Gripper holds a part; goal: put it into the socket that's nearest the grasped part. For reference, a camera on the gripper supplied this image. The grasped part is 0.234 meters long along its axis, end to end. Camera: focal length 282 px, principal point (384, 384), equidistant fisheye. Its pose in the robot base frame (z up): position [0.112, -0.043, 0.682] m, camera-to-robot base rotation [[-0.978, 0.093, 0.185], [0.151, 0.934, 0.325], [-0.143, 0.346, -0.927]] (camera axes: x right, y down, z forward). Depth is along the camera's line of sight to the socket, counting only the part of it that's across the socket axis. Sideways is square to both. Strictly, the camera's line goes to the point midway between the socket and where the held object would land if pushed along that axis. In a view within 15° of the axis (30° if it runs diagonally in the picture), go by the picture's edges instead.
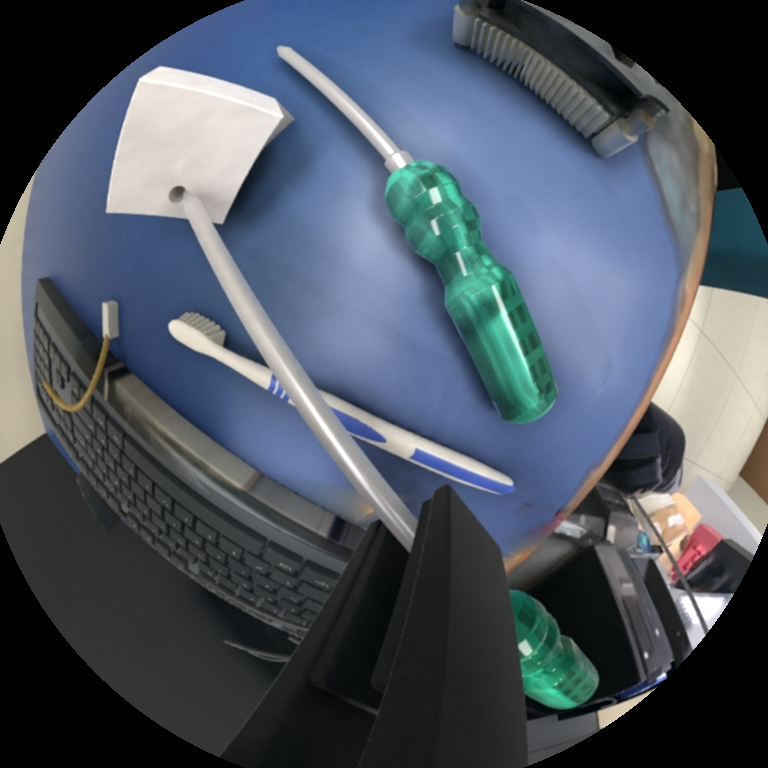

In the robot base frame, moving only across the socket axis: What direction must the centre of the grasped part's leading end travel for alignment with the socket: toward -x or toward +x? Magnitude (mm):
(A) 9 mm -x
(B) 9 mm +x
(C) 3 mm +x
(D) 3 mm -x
C
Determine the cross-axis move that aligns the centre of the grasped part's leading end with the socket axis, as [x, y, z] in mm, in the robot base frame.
[3.1, 0.3, 1.6]
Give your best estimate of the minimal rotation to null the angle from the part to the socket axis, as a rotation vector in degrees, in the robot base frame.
[10, 10, -11]
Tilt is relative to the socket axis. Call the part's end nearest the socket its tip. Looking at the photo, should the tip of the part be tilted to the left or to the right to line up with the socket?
To the right.
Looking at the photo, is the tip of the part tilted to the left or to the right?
To the left.
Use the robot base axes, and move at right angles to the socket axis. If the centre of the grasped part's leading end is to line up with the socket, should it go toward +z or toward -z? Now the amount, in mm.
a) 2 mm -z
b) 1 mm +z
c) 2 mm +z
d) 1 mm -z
c
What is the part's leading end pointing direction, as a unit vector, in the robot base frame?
[0.54, -0.81, -0.24]
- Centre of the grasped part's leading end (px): (185, 192)
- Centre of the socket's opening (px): (177, 194)
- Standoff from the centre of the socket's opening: 2 mm
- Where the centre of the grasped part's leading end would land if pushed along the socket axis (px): (186, 190)
